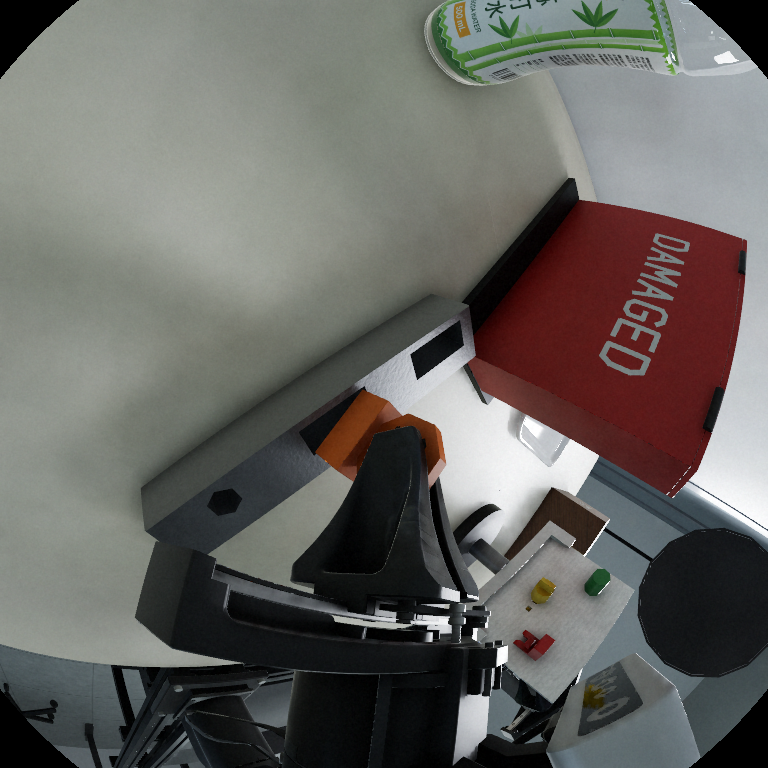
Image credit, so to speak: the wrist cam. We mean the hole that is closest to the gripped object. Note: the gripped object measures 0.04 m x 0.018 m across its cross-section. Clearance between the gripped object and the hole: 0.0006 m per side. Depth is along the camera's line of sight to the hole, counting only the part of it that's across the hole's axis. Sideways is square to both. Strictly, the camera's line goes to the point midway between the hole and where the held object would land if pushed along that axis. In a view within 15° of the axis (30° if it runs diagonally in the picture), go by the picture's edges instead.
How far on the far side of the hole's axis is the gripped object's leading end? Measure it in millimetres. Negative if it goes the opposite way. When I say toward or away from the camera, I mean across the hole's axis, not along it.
4.9
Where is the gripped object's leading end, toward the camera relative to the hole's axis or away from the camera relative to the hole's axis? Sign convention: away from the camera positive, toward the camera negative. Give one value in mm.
4.9
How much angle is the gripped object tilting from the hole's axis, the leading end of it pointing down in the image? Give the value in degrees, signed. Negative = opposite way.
7
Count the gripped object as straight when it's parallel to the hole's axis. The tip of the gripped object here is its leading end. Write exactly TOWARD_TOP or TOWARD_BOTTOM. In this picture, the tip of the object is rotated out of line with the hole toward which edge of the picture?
TOWARD_BOTTOM
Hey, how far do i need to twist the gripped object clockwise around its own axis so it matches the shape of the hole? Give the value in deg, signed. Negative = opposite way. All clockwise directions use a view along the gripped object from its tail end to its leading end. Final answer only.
16
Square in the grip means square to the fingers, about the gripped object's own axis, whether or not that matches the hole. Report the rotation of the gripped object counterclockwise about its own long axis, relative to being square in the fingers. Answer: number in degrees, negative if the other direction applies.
1
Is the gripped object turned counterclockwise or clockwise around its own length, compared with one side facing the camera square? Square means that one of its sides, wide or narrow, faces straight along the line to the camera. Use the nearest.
Clockwise
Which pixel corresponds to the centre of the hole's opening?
(338, 421)
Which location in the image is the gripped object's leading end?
(349, 429)
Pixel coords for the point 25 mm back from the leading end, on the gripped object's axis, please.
(378, 447)
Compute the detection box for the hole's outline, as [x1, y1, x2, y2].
[298, 385, 374, 455]
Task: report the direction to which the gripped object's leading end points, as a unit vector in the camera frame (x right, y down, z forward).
[-0.62, -0.23, 0.75]
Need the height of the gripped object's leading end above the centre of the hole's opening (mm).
4.6 mm
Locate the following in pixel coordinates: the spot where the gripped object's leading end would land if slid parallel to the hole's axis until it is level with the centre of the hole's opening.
(344, 425)
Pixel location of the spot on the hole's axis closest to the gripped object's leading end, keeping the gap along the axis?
(343, 425)
